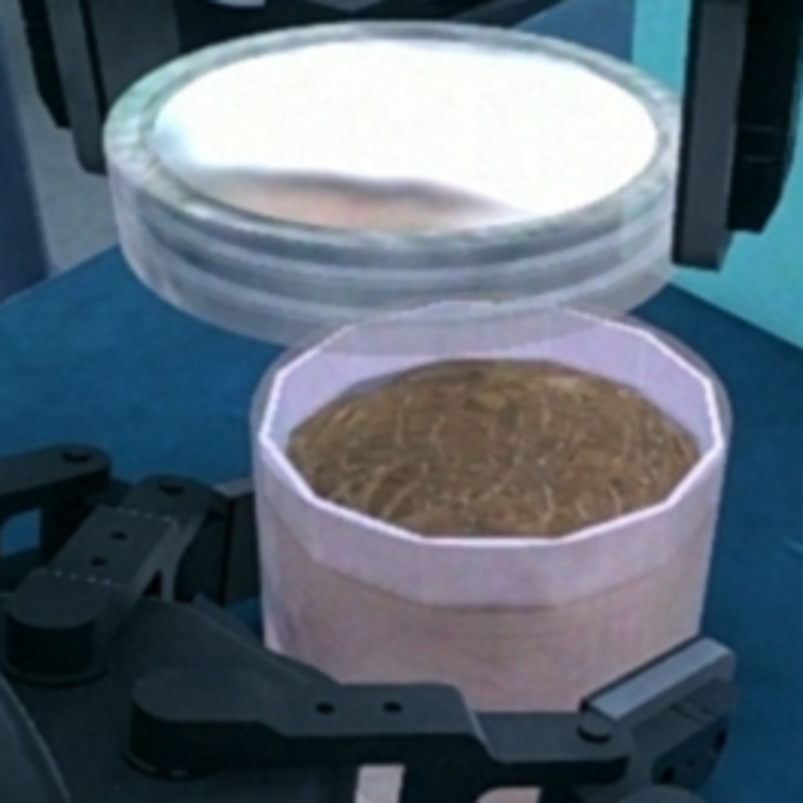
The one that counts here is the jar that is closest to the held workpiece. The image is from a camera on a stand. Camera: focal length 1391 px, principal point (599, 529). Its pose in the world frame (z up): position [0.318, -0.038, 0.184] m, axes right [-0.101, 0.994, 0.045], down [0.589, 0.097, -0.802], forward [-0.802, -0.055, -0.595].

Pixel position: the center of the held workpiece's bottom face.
(412, 213)
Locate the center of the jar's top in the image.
(501, 408)
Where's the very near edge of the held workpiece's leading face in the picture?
(406, 357)
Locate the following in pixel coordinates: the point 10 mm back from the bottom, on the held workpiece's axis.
(410, 148)
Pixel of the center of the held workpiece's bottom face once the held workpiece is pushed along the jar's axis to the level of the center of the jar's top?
(419, 409)
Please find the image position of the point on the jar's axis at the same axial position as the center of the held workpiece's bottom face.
(502, 213)
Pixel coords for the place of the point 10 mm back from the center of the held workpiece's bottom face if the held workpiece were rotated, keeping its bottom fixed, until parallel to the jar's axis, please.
(410, 148)
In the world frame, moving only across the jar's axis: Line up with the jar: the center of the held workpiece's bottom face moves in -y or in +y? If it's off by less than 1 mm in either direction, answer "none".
+y
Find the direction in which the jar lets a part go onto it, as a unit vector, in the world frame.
[0.00, 0.00, -1.00]
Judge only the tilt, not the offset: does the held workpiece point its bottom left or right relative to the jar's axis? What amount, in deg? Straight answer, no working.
0°
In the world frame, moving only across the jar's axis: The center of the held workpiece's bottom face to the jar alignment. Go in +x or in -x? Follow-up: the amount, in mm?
2 mm -x
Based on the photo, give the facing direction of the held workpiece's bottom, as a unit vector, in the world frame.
[-0.02, -0.01, -1.00]
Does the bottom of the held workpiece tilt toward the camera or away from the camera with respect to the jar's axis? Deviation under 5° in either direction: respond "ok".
ok
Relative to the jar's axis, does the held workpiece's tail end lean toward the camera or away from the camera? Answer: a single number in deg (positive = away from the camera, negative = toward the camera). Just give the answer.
-1
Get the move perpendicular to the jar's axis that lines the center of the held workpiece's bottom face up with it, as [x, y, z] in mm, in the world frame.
[-2.5, 13.1, 0.0]
